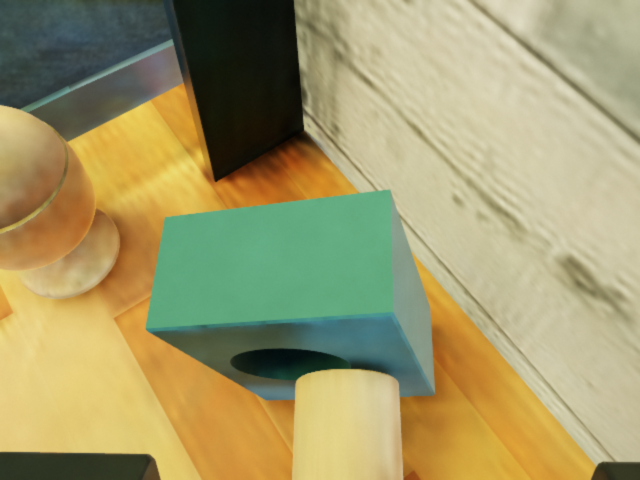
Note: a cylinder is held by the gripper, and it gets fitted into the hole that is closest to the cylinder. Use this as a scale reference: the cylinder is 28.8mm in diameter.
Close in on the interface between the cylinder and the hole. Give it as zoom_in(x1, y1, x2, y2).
zoom_in(200, 100, 580, 480)
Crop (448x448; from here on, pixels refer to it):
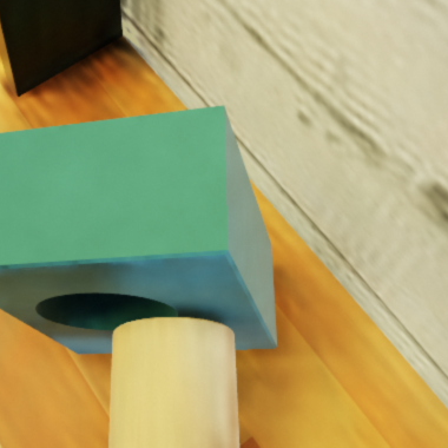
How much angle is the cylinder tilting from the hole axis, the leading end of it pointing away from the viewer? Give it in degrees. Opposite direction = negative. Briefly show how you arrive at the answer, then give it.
Leading end at x=173, y=332
20 mm back along its center line: x=173, y=421
If it were straight, that would be at x=172, y=421
The difference has a component of 0.2 px toward the viewer
At about 0.58 px/mm, that's 0.2 / 0.58 = 0.3 mm
Its tail end leans asin(0.3 / 20) = 1° that way, so its leading end points away from the viewer
Answer: 1
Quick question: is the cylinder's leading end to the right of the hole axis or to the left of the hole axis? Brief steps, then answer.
Leading end at x=173, y=332, hole at x=106, y=313
Gap along the axis ≈ 2.9 mm
Pushed straight in, it lands at x=173, y=320
Its miss has a component of 66.7 px to the right
Scale that way ≈ 4.21 px/mm
Offset = 66.7 / 4.21 = 15.8 mm
Answer: Right
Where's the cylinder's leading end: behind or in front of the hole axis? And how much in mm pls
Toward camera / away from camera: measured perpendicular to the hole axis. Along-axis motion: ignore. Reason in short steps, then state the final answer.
Leading end at x=173, y=332, hole at x=106, y=313
Gap along the axis ≈ 2.9 mm
Pushed straight in, it lands at x=173, y=320
Its miss has a component of 4.6 px away from the viewer
Scale that way ≈ 1.08 px/mm
Offset = 4.6 / 1.08 = 4.3 mm
Answer: 4.3 mm behind
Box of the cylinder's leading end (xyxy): [112, 315, 234, 346]
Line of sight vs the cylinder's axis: 76°
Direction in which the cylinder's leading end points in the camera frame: [0.02, -0.88, 0.47]
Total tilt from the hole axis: 1°
